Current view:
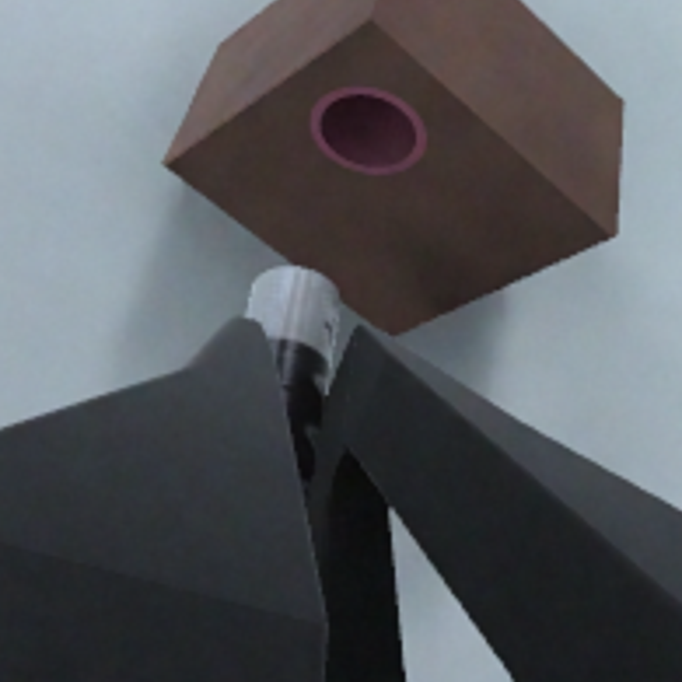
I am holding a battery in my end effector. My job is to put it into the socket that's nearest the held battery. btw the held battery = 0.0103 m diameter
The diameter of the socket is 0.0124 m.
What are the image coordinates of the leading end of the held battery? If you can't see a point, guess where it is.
(297, 287)
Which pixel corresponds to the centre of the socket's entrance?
(367, 132)
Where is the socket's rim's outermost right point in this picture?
(415, 146)
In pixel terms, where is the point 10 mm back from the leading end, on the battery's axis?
(284, 360)
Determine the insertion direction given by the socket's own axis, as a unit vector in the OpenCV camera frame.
[0.21, -0.66, 0.72]
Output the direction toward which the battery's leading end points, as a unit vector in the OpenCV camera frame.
[0.11, -0.69, 0.72]
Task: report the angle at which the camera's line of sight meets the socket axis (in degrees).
45 degrees
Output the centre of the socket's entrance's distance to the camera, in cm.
14.1 cm
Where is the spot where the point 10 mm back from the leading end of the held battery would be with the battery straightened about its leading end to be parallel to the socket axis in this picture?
(275, 358)
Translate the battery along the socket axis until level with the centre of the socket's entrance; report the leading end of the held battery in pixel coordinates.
(338, 159)
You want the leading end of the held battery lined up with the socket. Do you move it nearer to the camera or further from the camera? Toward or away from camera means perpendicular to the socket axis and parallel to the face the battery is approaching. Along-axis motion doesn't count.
Nearer
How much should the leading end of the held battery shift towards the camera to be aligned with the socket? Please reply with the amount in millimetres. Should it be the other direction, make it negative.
+6
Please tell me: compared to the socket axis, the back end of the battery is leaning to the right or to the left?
Right
